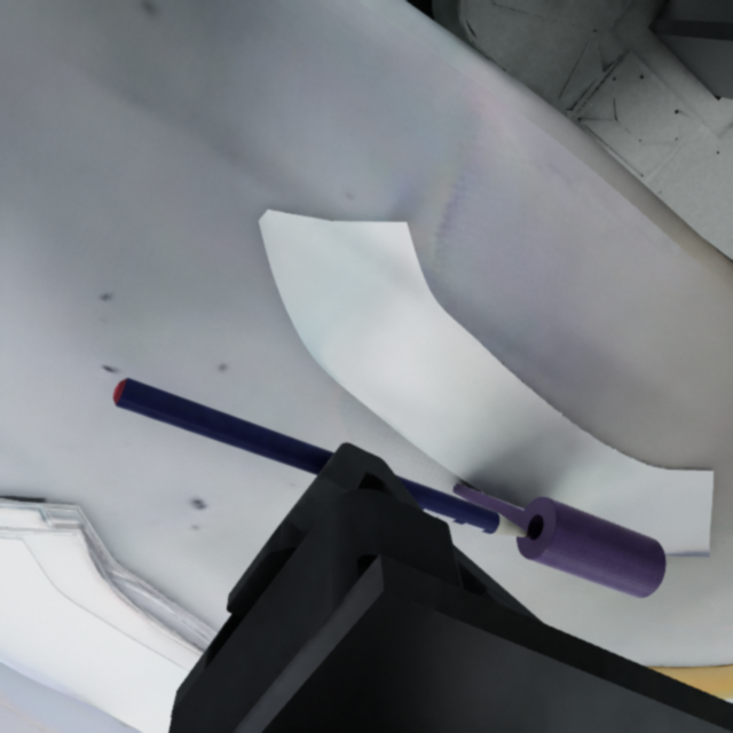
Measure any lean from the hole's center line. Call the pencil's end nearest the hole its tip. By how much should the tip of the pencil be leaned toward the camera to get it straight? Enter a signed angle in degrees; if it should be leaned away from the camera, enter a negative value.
9.9°

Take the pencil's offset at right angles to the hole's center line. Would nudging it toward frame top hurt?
No

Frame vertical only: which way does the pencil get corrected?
Toward the top
